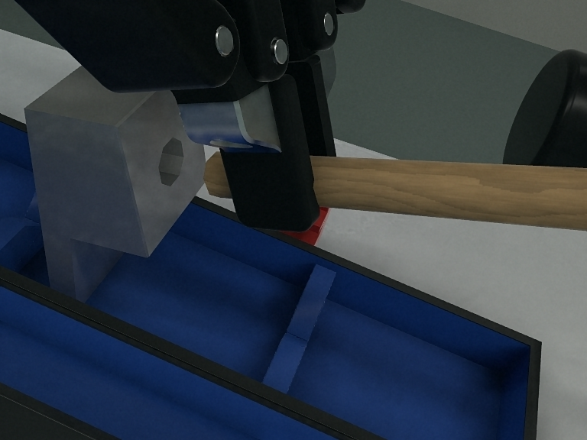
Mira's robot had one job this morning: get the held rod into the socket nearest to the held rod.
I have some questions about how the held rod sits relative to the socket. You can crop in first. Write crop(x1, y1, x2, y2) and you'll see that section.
crop(150, 110, 250, 210)
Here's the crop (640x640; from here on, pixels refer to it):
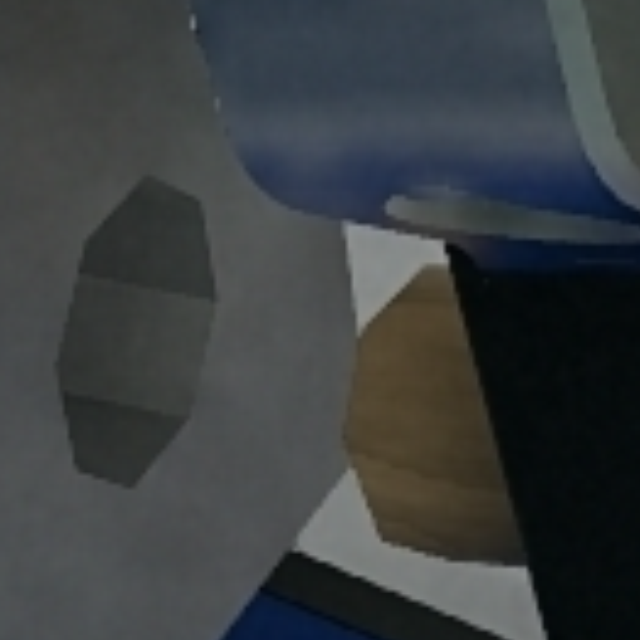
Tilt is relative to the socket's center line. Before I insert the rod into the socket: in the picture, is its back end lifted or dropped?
Lifted
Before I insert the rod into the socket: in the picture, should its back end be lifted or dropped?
Dropped
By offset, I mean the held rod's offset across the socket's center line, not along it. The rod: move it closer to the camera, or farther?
Closer
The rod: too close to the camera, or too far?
Too far
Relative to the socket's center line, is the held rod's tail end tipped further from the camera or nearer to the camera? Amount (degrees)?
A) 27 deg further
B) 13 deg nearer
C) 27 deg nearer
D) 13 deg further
B
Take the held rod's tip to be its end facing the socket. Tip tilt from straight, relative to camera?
13° away from the camera.
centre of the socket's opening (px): (139, 333)
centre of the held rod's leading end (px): (421, 413)
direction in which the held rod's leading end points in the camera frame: [-0.87, -0.09, 0.48]
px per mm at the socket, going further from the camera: 10.9
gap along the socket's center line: 12.3 mm
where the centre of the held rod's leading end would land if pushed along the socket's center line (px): (167, 360)
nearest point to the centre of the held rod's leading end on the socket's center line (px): (398, 386)
